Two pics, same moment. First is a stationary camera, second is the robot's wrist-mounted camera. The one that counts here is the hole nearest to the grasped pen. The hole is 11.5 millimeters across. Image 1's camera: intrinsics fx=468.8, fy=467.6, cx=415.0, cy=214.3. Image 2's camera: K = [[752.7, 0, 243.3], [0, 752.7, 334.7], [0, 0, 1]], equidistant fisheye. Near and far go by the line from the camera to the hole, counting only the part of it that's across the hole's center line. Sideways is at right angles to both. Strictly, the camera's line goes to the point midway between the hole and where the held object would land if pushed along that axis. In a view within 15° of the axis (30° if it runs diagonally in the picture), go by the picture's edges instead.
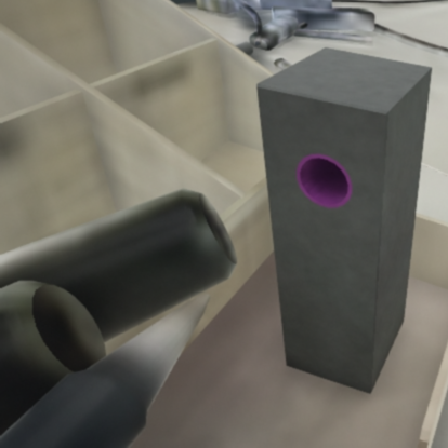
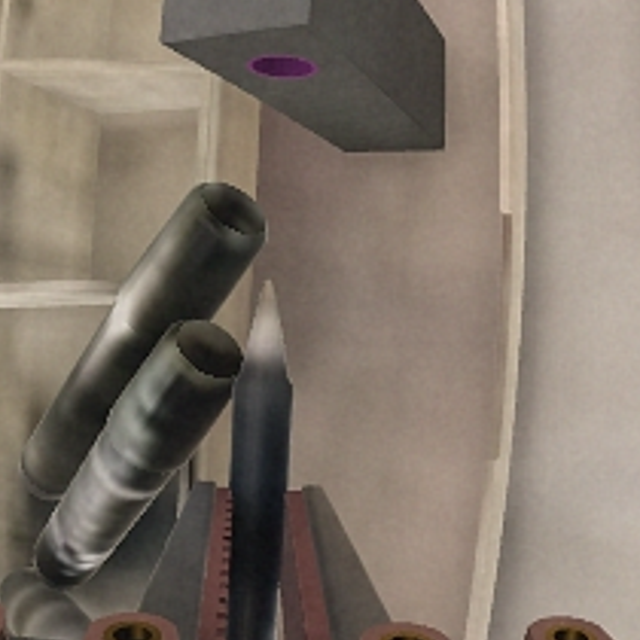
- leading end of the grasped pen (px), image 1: (207, 295)
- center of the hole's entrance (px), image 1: (323, 181)
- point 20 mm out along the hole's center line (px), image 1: (275, 232)
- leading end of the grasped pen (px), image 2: (268, 279)
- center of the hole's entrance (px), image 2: (282, 67)
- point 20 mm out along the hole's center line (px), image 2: (276, 170)
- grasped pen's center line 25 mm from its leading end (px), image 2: (261, 419)
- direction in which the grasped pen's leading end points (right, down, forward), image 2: [0.05, -1.00, -0.06]
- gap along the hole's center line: 40.2 mm
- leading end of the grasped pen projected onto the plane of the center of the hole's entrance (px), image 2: (281, 62)
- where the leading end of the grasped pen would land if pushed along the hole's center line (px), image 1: (328, 172)
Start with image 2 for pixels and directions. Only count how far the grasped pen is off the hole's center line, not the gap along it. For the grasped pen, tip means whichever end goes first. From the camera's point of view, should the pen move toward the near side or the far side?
Toward the far side.
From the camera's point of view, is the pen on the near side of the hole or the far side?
The near side.
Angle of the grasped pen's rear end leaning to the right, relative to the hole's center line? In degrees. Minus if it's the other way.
1
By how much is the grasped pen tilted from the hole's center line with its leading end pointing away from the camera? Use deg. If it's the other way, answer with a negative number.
-1
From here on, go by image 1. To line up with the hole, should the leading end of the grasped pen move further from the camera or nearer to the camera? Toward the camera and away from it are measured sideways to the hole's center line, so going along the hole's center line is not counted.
further
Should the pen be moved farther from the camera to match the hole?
Yes
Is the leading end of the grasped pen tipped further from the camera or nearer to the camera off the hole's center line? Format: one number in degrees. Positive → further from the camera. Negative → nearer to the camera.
-1
